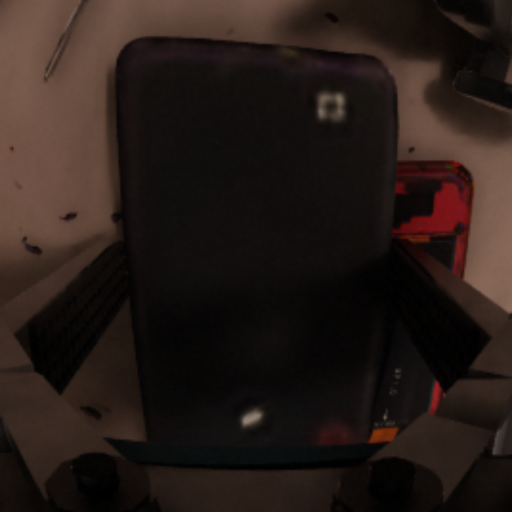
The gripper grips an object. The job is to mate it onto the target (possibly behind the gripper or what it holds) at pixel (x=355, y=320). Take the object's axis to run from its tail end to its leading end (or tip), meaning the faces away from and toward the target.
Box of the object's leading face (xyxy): [115, 37, 402, 480]
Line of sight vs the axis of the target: 32 deg

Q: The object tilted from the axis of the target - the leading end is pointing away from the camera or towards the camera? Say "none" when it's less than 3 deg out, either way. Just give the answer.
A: none
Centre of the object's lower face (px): (255, 307)
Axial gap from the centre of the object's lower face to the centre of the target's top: 10.5 mm
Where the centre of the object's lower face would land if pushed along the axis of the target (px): (255, 293)
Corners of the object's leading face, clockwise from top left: (115, 37), (402, 42), (361, 480), (149, 477)

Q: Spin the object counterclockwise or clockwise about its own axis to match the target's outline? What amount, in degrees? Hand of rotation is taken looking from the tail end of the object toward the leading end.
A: Counterclockwise, 1 deg

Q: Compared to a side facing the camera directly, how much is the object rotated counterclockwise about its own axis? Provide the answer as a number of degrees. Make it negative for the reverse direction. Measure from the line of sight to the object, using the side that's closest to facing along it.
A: +1

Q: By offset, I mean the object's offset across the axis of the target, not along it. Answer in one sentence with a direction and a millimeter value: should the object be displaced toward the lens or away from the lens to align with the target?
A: It should be displaced 17.5 mm away from the lens.

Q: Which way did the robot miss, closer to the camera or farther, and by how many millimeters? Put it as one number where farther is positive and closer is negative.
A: -17.5 mm
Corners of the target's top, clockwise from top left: (246, 173), (471, 169), (436, 424), (250, 435)
